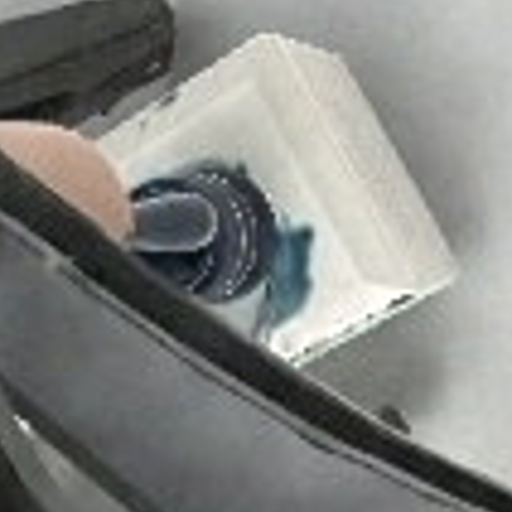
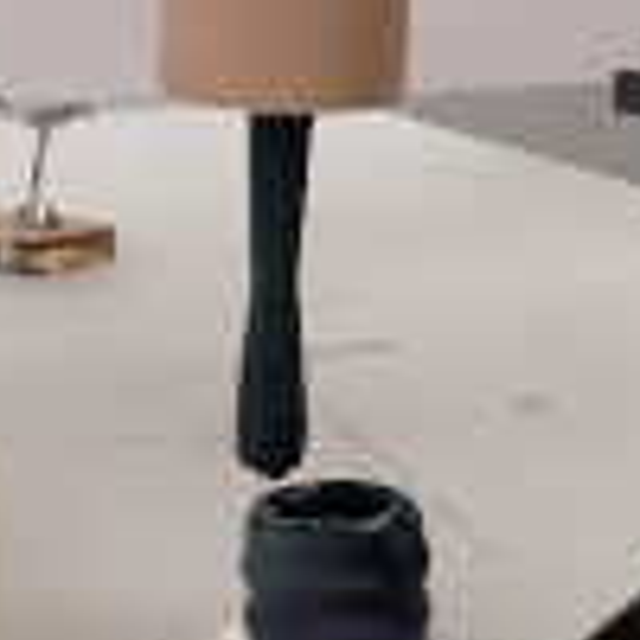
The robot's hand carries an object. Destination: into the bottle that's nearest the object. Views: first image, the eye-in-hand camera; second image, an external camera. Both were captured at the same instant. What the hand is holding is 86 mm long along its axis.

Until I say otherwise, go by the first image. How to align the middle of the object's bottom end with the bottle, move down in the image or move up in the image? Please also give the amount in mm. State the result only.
down, 1.5 mm
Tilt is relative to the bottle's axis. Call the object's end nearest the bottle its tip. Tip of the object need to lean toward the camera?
No
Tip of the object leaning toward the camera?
Yes
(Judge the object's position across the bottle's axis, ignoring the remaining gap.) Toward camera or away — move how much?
4.3 mm away from the camera.
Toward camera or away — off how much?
4.3 mm toward the camera.
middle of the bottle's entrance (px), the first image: [162, 241]
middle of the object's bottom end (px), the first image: [199, 220]
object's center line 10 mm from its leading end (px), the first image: [143, 225]
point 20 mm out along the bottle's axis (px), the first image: [58, 255]
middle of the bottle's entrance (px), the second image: [331, 502]
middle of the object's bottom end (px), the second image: [269, 474]
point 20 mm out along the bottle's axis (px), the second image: [322, 189]
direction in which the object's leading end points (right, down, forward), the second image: [-0.08, 0.97, 0.21]
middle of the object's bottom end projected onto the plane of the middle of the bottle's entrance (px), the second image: [270, 494]
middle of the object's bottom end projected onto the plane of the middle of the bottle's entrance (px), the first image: [205, 219]
